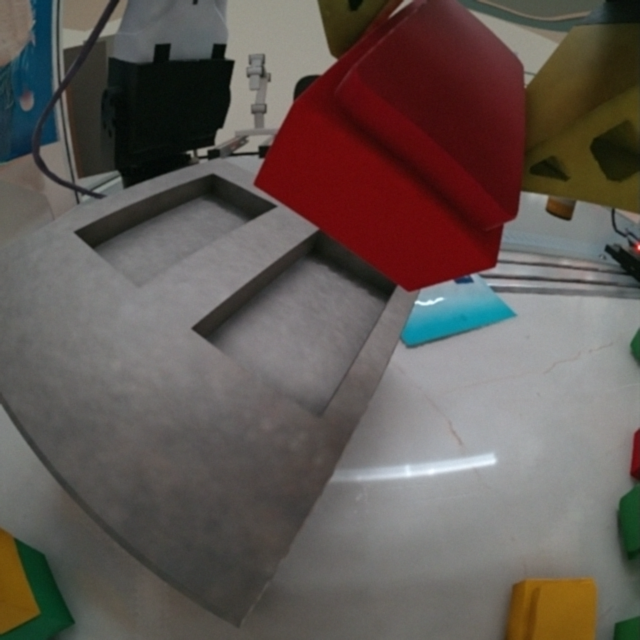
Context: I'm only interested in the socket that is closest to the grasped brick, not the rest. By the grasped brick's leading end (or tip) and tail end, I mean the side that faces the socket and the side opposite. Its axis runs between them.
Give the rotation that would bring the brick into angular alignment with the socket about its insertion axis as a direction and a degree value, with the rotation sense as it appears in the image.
clockwise 14 deg

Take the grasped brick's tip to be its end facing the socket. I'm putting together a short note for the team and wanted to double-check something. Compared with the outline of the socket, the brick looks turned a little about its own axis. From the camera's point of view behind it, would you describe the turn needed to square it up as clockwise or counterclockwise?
Clockwise

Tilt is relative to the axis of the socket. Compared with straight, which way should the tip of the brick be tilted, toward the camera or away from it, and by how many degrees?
Toward the camera, 31°

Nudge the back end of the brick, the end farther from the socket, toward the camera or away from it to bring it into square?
Away from it

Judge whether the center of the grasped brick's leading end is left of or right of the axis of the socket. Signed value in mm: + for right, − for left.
0.2

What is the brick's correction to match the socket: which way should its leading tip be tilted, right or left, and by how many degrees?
Right, 17 degrees

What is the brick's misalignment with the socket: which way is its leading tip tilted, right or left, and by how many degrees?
Left, 17 degrees

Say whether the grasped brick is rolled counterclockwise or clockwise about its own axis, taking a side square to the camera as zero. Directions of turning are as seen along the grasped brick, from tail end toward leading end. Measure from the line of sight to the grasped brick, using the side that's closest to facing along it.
counterclockwise
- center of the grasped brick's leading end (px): [396, 130]
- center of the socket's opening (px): [319, 296]
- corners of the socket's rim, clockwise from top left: [190, 328], [319, 228], [402, 277], [320, 418]
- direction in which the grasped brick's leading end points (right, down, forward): [-0.39, 0.11, 0.91]
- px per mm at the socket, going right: 3.4
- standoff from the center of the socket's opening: 50.9 mm
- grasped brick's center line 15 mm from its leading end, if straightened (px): [424, 70]
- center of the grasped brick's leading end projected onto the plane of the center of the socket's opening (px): [320, 296]
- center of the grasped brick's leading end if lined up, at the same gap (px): [395, 130]
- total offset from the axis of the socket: 0.2 mm
